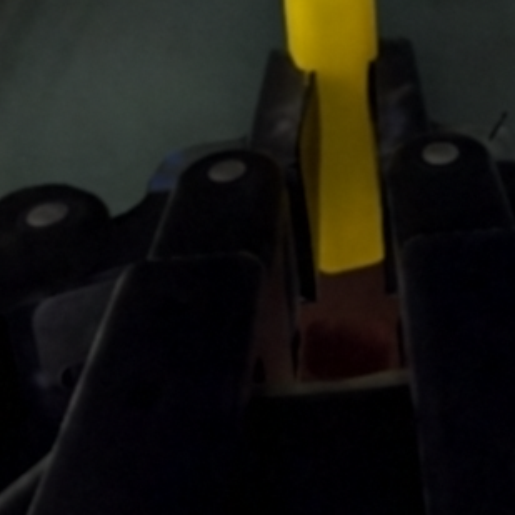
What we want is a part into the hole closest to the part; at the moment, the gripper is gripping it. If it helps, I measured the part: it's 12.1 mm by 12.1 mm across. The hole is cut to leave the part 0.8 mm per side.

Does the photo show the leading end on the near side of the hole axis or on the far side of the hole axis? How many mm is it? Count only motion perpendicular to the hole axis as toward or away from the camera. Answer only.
5.3 mm to the far side

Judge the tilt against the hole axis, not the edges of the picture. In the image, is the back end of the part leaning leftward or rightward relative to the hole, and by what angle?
Leftward, 6°

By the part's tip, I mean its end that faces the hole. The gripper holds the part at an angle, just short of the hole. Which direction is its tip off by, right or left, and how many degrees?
Right, 6 degrees

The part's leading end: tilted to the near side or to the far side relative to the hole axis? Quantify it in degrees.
2° to the far side

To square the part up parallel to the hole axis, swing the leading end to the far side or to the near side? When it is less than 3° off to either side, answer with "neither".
neither

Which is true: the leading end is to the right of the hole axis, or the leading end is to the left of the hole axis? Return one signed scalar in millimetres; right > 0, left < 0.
-0.8

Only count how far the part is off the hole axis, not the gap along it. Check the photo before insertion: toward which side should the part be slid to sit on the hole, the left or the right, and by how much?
The right, 0.8 mm

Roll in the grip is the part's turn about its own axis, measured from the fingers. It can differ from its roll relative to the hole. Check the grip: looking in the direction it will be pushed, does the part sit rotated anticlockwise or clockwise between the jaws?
It sits rotated anticlockwise between the jaws.

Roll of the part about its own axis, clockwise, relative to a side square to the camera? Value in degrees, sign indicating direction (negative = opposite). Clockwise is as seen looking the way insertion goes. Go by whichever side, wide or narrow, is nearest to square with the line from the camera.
-11

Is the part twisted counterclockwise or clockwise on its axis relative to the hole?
Counterclockwise

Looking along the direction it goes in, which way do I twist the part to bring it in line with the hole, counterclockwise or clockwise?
Twist it 13° clockwise.
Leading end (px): (347, 253)
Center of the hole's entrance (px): (348, 346)
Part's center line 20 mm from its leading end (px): (339, 141)
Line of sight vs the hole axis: 52°
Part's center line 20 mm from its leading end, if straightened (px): (352, 139)
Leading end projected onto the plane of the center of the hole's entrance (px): (344, 325)
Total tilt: 6°
